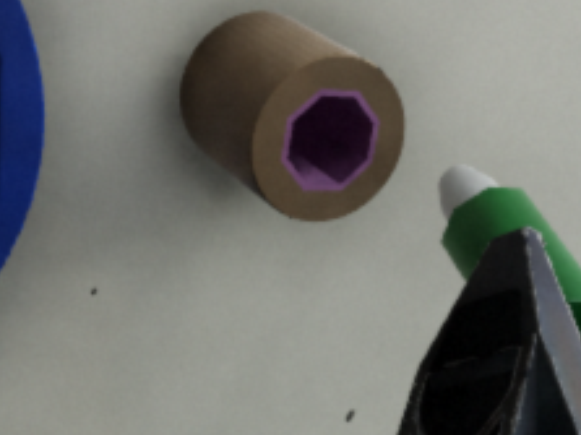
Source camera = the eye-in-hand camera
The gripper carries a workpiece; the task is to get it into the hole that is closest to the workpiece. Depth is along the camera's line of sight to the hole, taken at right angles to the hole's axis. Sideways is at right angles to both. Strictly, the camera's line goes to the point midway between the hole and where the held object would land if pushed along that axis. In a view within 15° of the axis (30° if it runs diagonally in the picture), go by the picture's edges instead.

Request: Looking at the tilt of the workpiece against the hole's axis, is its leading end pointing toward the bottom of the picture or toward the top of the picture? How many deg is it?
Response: Up, 16°
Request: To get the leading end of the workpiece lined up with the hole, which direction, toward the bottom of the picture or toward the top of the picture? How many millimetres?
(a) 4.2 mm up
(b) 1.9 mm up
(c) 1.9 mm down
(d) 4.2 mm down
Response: d
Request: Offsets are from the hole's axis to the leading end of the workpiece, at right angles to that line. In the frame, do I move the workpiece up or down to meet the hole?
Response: down
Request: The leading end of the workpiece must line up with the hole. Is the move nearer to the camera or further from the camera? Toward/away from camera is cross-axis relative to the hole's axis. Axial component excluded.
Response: Nearer
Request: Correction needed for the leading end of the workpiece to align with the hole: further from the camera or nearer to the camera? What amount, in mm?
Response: Nearer, 3.4 mm
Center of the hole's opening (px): [331, 141]
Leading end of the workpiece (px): [455, 179]
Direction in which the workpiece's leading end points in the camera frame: [-0.43, -0.65, 0.63]
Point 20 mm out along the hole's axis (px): [414, 196]
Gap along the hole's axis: 20.8 mm
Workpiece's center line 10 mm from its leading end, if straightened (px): [505, 210]
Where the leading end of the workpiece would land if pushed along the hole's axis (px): [366, 124]
